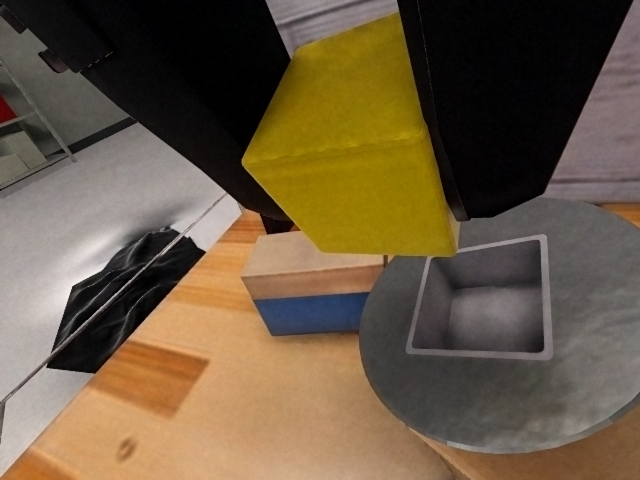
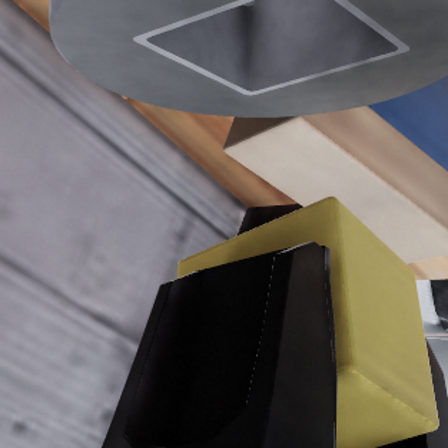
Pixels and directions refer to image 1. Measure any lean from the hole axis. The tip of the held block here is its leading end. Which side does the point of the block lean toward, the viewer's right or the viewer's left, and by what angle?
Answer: The viewer's left, 8°

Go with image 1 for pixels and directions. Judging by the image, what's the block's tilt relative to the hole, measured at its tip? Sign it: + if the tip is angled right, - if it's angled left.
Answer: -8°

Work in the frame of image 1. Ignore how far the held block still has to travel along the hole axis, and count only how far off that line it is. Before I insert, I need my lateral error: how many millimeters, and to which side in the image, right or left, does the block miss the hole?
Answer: 2.2 mm, left

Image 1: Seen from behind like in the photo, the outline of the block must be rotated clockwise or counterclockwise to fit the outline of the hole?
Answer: counterclockwise

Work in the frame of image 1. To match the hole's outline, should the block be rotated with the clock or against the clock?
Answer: against

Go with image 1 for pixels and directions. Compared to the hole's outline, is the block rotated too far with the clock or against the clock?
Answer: with

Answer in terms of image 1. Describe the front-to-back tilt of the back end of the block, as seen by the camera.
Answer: Leaning toward the camera
